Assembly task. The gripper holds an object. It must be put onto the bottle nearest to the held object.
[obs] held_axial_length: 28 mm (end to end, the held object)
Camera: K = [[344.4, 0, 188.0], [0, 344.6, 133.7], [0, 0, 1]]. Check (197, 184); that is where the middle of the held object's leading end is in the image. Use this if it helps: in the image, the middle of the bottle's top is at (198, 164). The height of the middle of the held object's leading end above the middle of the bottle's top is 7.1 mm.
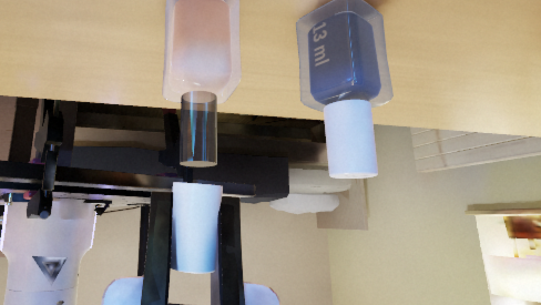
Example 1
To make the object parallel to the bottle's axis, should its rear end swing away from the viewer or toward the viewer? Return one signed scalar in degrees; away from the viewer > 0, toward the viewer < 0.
-4

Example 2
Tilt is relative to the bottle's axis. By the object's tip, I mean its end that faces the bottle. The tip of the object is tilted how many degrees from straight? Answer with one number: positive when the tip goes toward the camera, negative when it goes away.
+4°

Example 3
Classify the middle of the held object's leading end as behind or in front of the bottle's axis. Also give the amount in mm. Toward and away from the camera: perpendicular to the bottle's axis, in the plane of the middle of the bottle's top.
Unclear from this view: somewhere between 3.0 mm in front and 8.0 mm behind. I'd look again from closer, or from another side.

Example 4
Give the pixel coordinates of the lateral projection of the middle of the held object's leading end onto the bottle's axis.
(198, 184)

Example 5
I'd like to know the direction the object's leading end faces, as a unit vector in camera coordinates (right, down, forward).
[0.08, -0.98, 0.17]

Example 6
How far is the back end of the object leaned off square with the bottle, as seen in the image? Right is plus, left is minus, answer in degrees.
-3°

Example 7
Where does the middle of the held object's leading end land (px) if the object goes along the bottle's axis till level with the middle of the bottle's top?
(198, 163)

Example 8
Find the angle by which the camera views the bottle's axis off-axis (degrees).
81°
